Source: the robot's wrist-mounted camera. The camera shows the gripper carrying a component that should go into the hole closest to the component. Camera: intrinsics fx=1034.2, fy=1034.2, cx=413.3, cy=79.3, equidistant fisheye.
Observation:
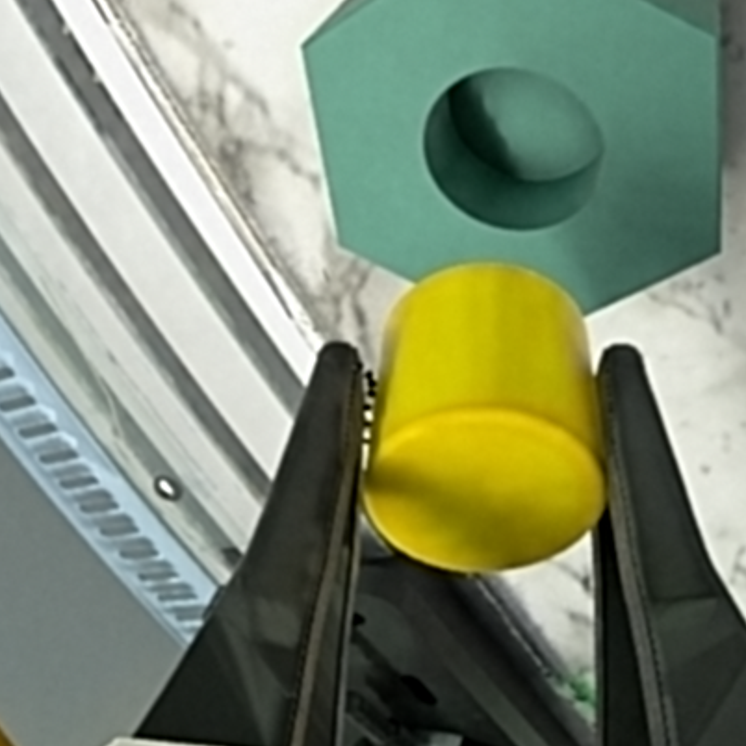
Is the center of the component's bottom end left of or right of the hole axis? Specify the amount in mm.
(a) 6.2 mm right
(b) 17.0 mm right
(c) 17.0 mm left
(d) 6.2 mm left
a
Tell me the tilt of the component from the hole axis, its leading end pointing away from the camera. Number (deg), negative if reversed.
4
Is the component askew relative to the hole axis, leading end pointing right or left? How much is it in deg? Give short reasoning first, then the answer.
Leading end at (485, 344)
30 mm back along its center line: (485, 495)
If it were straight, that would be at (433, 492)
The difference has a component of 49.8 px right
At about 8.18 px/mm, that's 49.8 / 8.18 = 6.1 mm
Its tail end leans asin(6.1 / 30) = 12° that way, so its leading end points left
So: left, 12 deg
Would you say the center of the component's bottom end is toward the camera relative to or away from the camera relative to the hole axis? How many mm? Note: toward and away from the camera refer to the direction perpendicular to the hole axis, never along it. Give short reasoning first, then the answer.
Leading end at (485, 344), hole at (512, 152)
Gap along the axis ≈ 37.5 mm
Pushed straight in, it lands at (529, 212)
Its miss has a component of 51.4 px away from the camera
Scale that way ≈ 4.97 px/mm
Offset = 51.4 / 4.97 = 10.3 mm
So: away, 10.3 mm
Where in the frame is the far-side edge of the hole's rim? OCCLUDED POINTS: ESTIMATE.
(487, 225)
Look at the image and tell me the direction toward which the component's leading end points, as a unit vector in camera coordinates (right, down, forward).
[0.05, -0.41, 0.91]
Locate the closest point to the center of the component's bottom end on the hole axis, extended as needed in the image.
(463, 276)
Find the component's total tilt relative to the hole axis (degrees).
12 deg
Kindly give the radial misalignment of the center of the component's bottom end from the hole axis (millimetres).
12.0 mm
